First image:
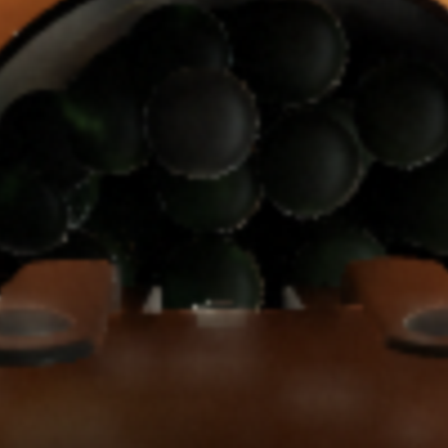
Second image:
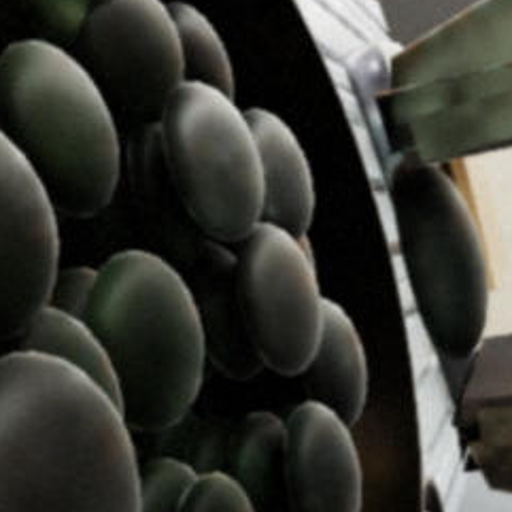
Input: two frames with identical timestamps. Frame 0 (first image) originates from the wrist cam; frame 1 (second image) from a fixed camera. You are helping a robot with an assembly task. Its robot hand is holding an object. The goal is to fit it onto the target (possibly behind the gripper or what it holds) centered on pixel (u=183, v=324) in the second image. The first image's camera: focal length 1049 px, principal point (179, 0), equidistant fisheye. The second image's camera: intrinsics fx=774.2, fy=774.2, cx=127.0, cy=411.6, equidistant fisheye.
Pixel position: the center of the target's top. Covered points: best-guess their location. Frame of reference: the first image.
(213, 302)
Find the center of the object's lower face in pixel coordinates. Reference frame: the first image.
(220, 357)
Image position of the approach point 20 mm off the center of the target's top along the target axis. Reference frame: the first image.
(217, 335)
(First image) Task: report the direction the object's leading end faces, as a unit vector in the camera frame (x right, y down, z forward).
[-0.01, -0.02, 1.00]
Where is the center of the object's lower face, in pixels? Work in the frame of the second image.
(419, 262)
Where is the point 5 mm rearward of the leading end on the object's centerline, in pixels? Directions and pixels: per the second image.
(466, 251)
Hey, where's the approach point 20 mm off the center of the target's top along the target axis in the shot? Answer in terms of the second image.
(351, 284)
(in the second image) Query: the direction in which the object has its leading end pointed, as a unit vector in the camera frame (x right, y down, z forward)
[-0.83, 0.17, 0.54]
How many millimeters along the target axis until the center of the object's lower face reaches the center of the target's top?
27 mm
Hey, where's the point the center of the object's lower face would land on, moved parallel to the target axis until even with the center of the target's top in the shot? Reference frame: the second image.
(187, 317)
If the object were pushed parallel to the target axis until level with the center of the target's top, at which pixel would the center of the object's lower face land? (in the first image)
(215, 310)
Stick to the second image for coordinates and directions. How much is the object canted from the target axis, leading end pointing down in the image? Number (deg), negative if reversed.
1
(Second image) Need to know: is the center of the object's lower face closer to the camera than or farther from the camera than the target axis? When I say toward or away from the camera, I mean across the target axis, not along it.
Farther
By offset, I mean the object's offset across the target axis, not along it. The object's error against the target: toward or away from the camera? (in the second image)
Away
